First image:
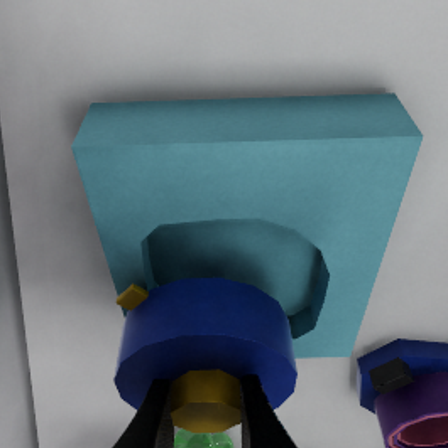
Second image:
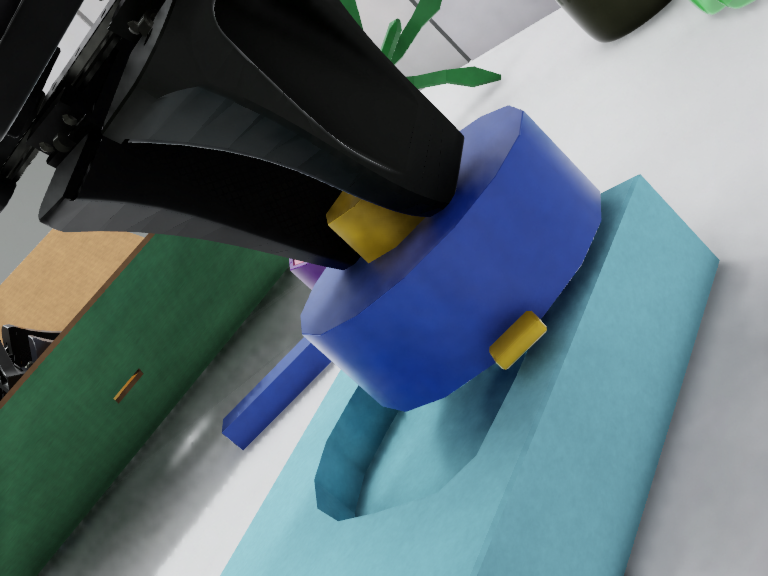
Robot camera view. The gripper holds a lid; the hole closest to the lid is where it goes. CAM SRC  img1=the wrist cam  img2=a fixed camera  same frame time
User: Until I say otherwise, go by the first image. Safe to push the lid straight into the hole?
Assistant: Not yet. Shift the lid 13.0 mm right and 23.5 mm to the near side. Then push it straight in.
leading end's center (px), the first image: (206, 332)
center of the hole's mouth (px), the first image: (237, 290)
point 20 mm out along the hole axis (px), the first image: (239, 329)
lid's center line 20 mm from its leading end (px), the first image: (206, 373)
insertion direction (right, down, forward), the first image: [-0.01, -0.73, 0.69]
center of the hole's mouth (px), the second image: (421, 389)
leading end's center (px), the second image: (484, 293)
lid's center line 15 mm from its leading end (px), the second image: (440, 251)
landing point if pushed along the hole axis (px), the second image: (493, 303)
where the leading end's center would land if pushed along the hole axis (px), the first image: (206, 326)

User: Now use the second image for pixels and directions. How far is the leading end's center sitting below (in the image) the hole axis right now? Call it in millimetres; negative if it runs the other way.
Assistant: -26.6

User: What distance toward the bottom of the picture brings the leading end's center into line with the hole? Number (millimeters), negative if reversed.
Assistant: 26.6
